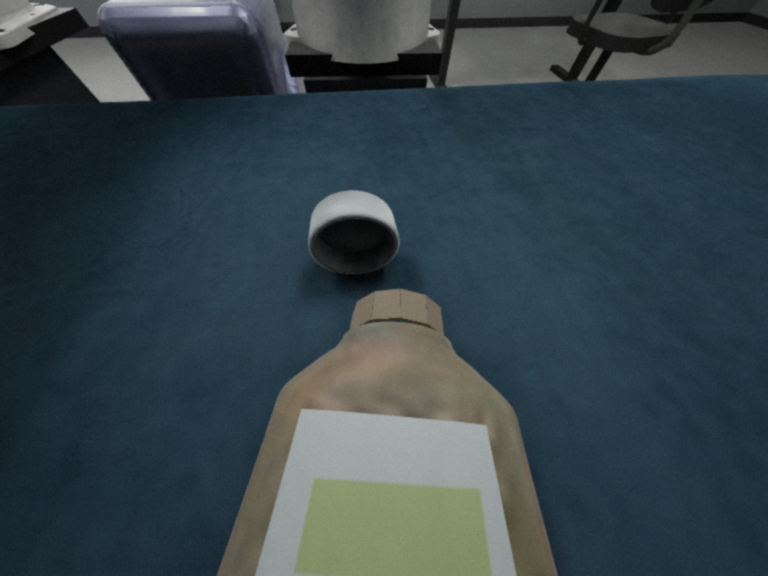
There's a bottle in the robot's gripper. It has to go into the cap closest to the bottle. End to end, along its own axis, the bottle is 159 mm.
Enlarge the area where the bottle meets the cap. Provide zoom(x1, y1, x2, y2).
zoom(170, 126, 620, 576)
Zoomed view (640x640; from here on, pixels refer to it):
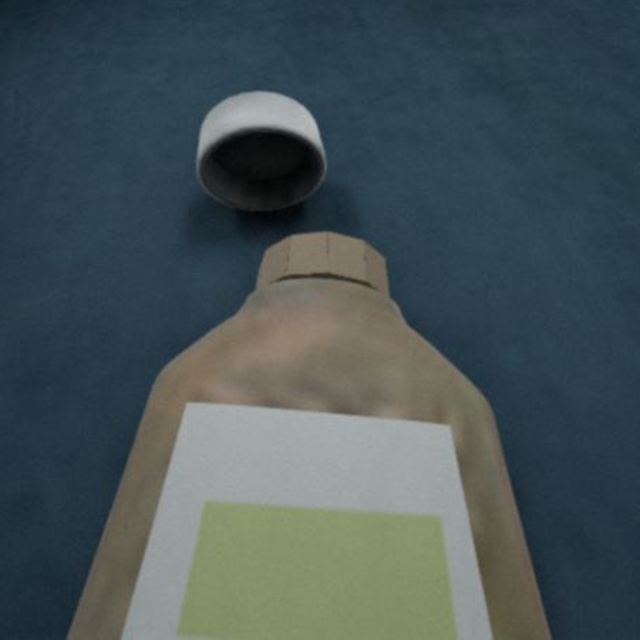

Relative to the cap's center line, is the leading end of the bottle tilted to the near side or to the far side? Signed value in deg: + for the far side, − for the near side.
12

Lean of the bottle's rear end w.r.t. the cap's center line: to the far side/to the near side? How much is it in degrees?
near side, 12°

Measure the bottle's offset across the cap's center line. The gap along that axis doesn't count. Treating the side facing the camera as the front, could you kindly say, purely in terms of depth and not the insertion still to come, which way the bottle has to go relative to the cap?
Toward the front

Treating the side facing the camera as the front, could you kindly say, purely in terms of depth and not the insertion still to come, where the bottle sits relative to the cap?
Behind it

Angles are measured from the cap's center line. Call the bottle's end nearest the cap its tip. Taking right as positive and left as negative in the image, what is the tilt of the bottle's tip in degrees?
11°

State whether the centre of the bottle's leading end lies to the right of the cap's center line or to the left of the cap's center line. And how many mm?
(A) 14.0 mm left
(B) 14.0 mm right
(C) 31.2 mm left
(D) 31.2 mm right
B

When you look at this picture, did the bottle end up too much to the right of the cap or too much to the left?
right
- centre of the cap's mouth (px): (263, 175)
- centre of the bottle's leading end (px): (322, 272)
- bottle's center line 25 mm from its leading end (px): (319, 363)
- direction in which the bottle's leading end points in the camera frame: [0.07, -0.75, 0.66]
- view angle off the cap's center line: 50°
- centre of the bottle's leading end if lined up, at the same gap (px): (272, 275)
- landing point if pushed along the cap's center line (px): (306, 177)
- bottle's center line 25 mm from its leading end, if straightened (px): (338, 368)
